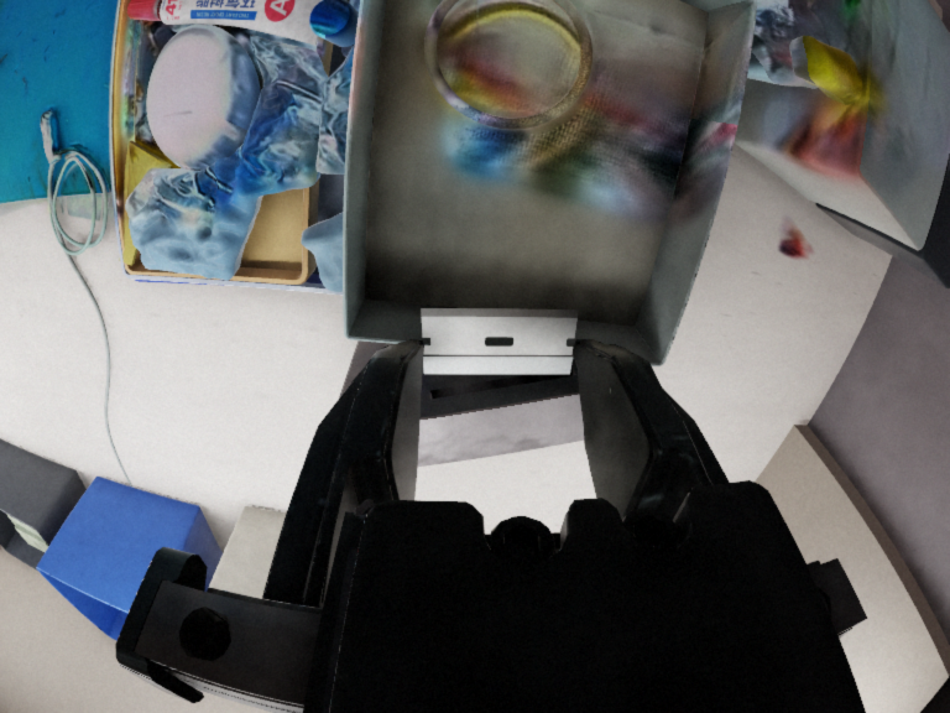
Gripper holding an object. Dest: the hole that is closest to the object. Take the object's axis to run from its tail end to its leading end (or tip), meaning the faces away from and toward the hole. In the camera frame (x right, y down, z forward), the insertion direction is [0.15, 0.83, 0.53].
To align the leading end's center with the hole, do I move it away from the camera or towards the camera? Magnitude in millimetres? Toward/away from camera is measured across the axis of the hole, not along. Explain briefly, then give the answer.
Leading end at [497, 374], hole at [502, 383]
Gap along the axis ≈ 7.1 mm
Pushed straight in, it lands at [500, 395]
Its miss has a component of 11.5 px towards the camera
Scale that way ≈ 2.16 px/mm
Offset = 11.5 / 2.16 = 5.3 mm
Answer: away, 5.3 mm

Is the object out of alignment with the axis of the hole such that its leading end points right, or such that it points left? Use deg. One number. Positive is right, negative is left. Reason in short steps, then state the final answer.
Leading end at [497, 374]
10 mm back along its center line: [499, 341]
If it were straight, that would be at [492, 342]
The difference has a component of 6.5 px right
At about 3.96 px/mm, that's 6.5 / 3.96 = 1.6 mm
Its tail end leans asin(1.6 / 10) = 9° that way, so its leading end points left
Answer: -9

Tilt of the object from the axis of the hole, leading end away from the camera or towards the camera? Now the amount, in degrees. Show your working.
Leading end at [497, 374]
10 mm back along its center line: [499, 341]
If it were straight, that would be at [492, 342]
The difference has a component of 0.2 px towards the camera
At about 2.03 px/mm, that's 0.2 / 2.03 = 0.1 mm
Its tail end leans asin(0.1 / 10) = 1° that way, so its leading end points away from the camera
Answer: away, 1°

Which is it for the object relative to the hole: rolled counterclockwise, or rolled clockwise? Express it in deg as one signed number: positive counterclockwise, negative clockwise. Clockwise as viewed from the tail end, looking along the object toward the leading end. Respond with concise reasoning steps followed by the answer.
Across its leading end, its midline runs from [424, 373] to [569, 374]
Matched to the hole, that would run from [423, 376] to [568, 372]
So it's rolled about 3° clockwise
Answer: -3

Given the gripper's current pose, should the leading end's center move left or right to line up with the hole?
right

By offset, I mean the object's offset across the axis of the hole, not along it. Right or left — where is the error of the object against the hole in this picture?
Left

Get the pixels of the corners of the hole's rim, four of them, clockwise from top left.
[430, 390], [572, 366], [576, 375], [429, 399]

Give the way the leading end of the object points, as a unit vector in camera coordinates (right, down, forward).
[-0.01, 0.84, 0.55]

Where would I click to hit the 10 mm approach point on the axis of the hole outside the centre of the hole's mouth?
[498, 353]
